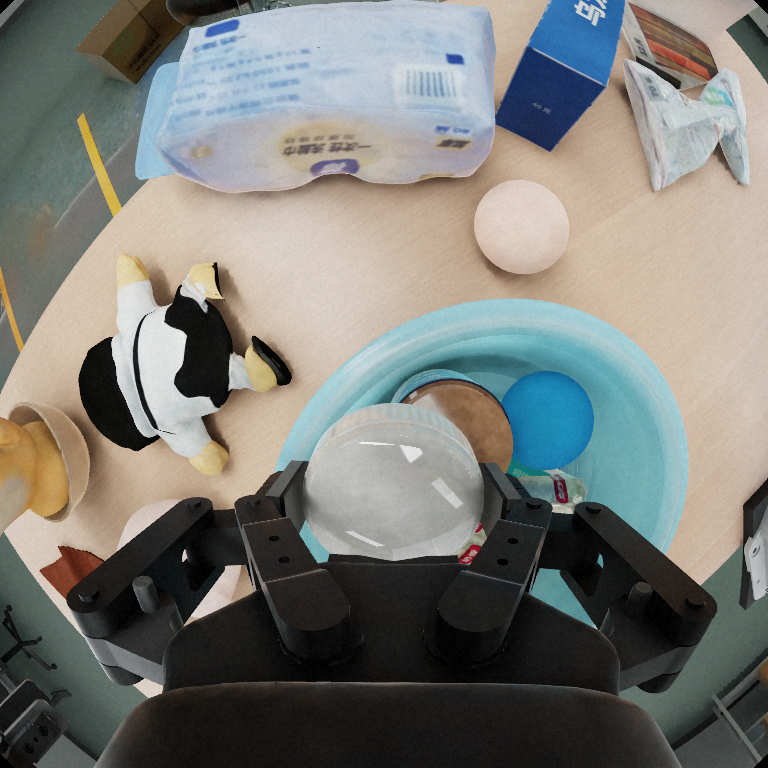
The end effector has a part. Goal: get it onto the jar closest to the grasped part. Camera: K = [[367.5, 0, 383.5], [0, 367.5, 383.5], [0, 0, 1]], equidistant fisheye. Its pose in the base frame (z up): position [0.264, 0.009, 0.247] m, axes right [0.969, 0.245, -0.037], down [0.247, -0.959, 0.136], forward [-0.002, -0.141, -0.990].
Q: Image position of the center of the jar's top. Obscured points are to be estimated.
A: [452, 450]

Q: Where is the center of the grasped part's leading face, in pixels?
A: [393, 480]

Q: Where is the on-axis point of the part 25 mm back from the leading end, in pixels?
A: [393, 518]

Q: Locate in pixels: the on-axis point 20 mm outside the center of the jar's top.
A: [459, 465]

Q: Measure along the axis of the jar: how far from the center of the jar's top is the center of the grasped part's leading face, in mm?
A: 28.5 mm

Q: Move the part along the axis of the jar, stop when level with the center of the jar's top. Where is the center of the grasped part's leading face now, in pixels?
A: [394, 457]

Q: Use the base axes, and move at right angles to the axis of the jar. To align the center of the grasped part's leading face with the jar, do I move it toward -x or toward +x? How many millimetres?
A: +x, 27.1 mm

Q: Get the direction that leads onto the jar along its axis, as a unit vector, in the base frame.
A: [0.00, 0.00, -1.00]

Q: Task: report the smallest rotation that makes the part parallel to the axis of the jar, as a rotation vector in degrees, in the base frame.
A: [-11, -3, 0]

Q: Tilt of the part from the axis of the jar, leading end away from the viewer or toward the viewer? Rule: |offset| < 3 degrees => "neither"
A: Toward
